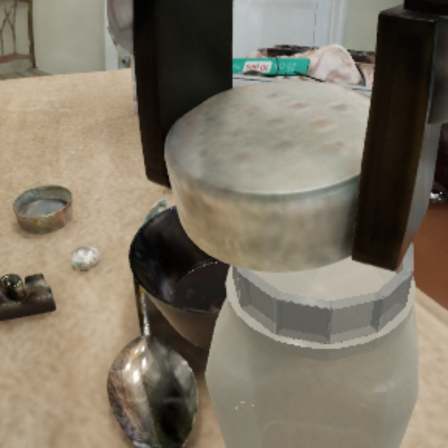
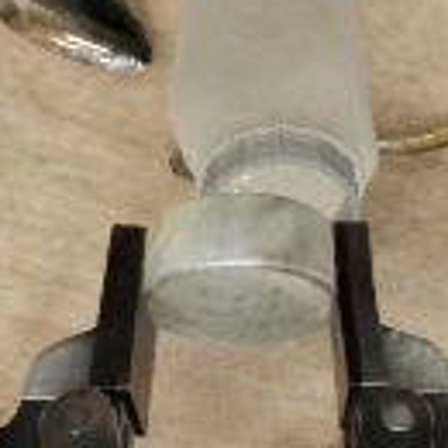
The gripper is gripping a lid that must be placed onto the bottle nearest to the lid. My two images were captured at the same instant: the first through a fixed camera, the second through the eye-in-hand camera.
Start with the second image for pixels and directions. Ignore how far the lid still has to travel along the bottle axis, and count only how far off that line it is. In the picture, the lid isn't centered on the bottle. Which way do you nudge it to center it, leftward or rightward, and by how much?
Rightward, 9 mm

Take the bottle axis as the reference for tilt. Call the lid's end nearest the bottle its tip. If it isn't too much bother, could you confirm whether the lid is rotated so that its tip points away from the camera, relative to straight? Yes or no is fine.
No

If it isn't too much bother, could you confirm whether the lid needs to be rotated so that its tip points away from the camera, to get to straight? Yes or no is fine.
Yes
